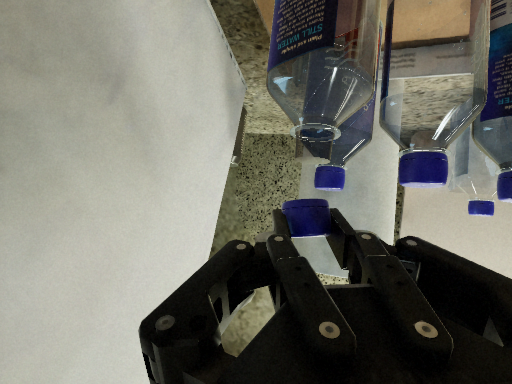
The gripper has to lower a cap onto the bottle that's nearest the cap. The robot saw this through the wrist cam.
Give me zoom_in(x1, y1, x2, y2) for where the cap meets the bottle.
zoom_in(220, 130, 360, 270)
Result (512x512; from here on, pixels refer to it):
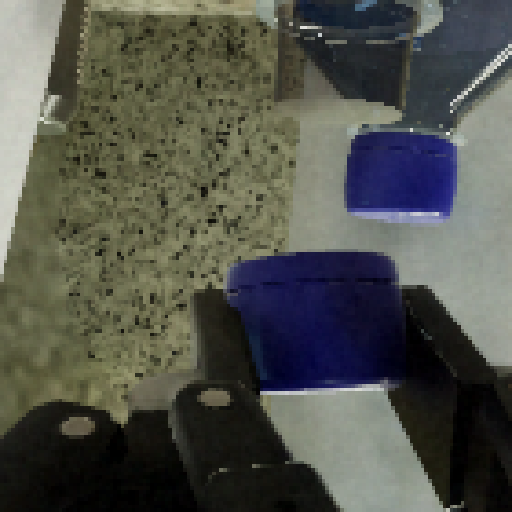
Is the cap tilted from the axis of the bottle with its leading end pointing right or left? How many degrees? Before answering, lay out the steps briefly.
Leading end at (308, 264)
20 mm back along its center line: (317, 380)
If it were straight, that would be at (297, 379)
The difference has a component of 20.0 px right
At about 5.95 px/mm, that's 20.0 / 5.95 = 3.4 mm
Its back end leans asin(3.4 / 20) = 10° that way, so its leading end points left
Answer: 10 deg left
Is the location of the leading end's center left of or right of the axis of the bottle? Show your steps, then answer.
Leading end at (308, 264), bottle at (337, 113)
Gap along the axis ≈ 28.0 mm
Pushed straight on, it lands at (323, 107)
Its miss has a component of 13.8 px left
Scale that way ≈ 5.71 px/mm
Offset = 13.8 / 5.71 = 2.4 mm
Answer: left
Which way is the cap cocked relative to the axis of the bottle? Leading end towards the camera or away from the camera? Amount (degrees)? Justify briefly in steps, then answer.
If it were straight, the cap would be seen about 86° from end-on
It's seen about 82° from end-on
Its back end leans 86 - 82 = 4° towards the camera, so its leading end points away from the camera
Answer: 4 deg away
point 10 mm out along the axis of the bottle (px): (332, 167)
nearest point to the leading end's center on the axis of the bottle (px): (322, 267)
